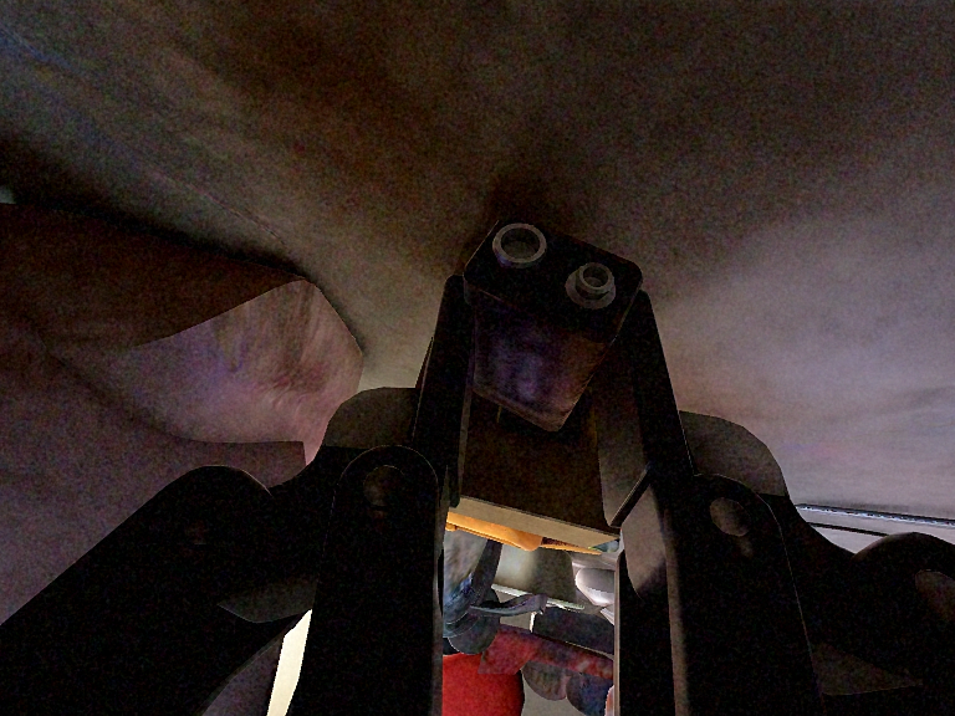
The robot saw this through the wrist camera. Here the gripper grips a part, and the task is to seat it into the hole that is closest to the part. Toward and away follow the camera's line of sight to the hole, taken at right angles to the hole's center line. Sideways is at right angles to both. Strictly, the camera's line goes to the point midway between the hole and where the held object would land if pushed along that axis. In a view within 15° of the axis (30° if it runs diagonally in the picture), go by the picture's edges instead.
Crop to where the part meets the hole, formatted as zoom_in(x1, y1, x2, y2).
zoom_in(360, 190, 710, 540)
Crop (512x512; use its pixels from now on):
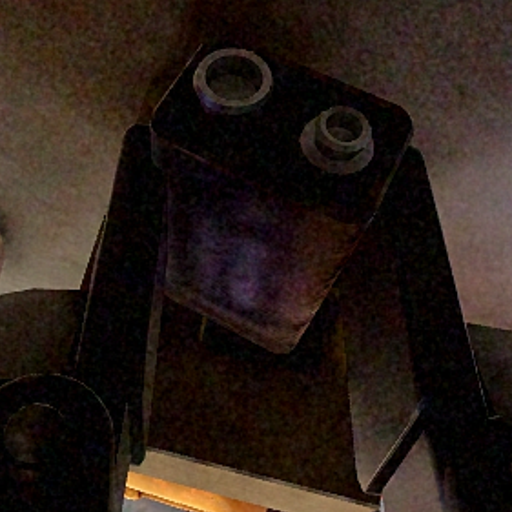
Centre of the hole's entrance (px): (278, 319)
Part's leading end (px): (238, 283)
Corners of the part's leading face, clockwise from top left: (195, 213), (328, 279), (287, 362), (148, 288)
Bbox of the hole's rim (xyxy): [195, 261, 356, 383]
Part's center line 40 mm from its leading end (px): (276, 145)
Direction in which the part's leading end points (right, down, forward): [-0.01, 0.45, 0.89]
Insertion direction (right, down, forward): [-0.01, 0.46, 0.89]
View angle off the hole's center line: 23°

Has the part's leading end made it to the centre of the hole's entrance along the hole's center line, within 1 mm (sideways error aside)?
No
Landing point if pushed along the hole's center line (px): (232, 309)
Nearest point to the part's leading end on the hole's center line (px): (289, 294)

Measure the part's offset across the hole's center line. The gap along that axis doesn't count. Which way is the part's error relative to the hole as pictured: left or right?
Left

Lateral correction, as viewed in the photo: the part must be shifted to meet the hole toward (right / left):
Right

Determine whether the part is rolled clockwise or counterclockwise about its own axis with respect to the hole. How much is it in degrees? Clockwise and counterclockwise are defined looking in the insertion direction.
Clockwise, 15°

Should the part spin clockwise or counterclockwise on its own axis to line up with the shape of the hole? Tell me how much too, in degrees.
Counterclockwise, 15°

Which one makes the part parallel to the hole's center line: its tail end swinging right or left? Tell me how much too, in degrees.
0°

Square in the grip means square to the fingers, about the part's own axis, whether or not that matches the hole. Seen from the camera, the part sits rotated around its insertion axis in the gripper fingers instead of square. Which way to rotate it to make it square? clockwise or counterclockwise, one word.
counterclockwise

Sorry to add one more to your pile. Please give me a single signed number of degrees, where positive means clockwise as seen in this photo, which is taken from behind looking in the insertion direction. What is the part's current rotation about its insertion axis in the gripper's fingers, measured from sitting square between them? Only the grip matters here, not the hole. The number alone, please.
24
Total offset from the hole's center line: 9 mm
